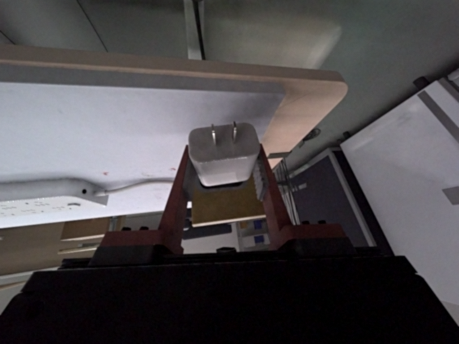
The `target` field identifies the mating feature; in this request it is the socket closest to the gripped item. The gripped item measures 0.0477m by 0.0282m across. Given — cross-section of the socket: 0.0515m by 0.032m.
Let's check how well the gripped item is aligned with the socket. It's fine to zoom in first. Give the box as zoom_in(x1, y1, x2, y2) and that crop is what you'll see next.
zoom_in(150, 80, 290, 220)
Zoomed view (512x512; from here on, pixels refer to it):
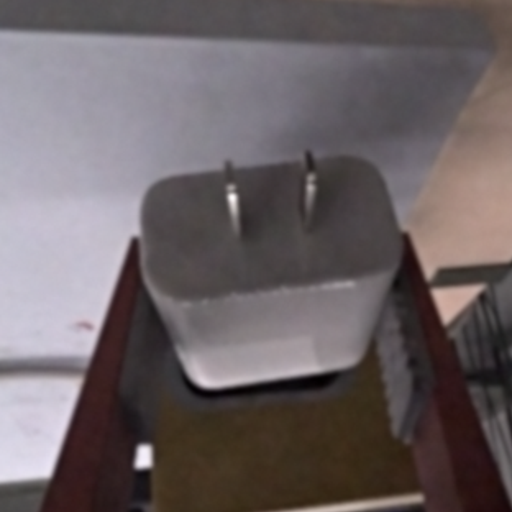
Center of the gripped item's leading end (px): (272, 331)
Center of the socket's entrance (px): (260, 346)
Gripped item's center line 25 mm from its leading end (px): (271, 285)
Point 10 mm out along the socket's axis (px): (265, 334)
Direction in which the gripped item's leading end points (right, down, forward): [-0.02, 0.41, 0.91]
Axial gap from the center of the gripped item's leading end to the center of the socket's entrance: 30.7 mm
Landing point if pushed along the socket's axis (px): (258, 370)

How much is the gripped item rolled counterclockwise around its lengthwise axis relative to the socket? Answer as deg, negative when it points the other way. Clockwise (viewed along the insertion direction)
1.4

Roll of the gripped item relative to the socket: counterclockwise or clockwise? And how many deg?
1.4 degrees counterclockwise

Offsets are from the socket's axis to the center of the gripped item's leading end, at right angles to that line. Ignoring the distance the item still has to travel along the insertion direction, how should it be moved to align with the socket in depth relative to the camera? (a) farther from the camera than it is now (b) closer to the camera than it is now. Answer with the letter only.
a

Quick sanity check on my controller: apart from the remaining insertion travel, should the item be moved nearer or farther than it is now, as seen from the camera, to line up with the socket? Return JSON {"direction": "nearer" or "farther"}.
{"direction": "farther"}

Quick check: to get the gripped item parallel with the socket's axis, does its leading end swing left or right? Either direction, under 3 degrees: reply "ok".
Left

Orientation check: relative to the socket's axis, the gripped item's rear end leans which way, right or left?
Left

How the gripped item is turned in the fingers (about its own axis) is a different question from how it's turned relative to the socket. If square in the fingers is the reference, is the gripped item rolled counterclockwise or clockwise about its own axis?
Counterclockwise
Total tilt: 9.5 degrees
